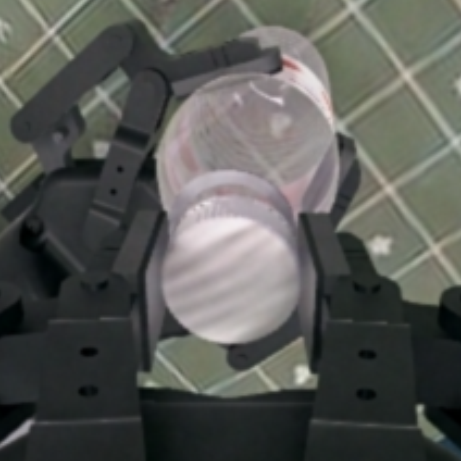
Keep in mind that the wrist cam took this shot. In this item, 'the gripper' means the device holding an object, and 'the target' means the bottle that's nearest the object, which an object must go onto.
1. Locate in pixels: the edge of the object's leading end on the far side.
[218, 313]
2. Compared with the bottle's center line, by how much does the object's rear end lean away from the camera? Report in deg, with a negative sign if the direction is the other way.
-6
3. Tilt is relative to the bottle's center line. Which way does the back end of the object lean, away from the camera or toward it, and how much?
Toward the camera, 6 degrees.
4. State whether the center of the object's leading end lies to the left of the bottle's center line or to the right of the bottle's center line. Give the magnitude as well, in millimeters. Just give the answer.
Right, 2 mm
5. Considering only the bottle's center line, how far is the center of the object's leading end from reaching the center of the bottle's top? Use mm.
15 mm
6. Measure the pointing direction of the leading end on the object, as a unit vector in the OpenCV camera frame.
[0.01, -0.19, 0.98]
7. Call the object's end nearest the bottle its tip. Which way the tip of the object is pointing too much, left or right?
It points too much to the left.
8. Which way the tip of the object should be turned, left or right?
It should be turned to the right.
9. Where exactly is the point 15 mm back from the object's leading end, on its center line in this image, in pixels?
[231, 281]
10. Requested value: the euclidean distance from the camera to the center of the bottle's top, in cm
17.5 cm
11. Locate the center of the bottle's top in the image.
[231, 230]
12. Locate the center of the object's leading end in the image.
[232, 256]
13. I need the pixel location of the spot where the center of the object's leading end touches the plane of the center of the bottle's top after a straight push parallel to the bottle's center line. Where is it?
[238, 231]
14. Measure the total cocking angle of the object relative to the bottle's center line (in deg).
7°
